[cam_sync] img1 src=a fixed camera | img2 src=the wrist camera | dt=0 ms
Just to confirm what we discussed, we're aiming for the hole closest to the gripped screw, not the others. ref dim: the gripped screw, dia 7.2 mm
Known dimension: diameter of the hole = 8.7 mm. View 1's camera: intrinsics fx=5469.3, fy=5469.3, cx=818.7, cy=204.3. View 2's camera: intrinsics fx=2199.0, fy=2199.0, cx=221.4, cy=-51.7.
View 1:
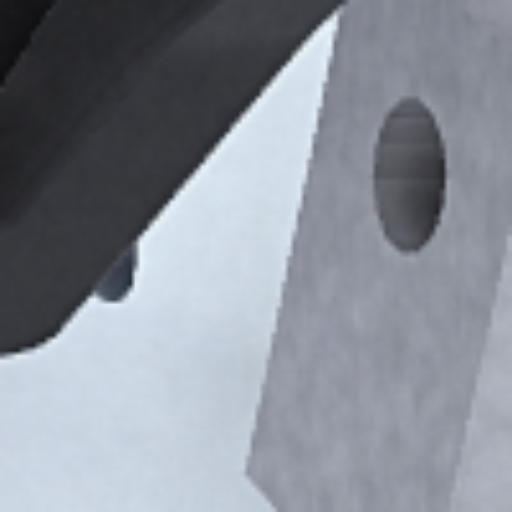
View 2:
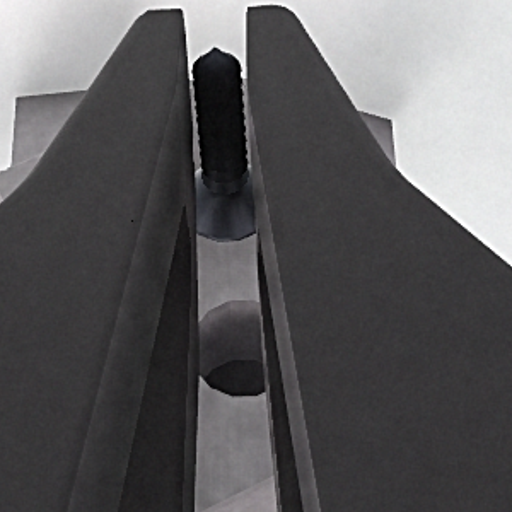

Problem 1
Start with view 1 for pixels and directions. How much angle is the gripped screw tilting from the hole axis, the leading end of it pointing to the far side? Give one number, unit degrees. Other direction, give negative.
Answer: -3
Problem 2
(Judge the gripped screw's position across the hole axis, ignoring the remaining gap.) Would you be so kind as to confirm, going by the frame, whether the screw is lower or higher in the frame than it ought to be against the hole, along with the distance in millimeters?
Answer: Lower, 3.4 mm
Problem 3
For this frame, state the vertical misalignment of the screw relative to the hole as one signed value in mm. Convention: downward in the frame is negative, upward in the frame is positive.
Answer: -3.4 mm
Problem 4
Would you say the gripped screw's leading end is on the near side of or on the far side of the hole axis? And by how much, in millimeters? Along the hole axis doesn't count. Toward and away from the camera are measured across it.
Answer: 2.6 mm to the far side
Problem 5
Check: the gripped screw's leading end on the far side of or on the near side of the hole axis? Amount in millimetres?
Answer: 2.6 mm to the far side
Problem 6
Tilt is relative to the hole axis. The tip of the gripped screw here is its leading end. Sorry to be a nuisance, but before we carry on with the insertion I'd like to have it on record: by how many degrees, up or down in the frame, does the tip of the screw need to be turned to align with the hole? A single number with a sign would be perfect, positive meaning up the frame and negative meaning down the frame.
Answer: -5°
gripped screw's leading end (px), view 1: [112, 236]
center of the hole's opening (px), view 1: [409, 176]
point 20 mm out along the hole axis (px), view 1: [75, 173]
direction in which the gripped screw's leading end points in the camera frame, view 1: [0.88, -0.08, 0.47]
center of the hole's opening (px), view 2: [243, 347]
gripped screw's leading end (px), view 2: [227, 203]
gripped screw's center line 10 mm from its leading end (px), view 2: [221, 124]
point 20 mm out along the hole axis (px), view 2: [240, 229]
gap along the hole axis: 16.7 mm
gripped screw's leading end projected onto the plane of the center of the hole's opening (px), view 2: [230, 301]
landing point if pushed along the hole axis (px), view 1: [387, 236]
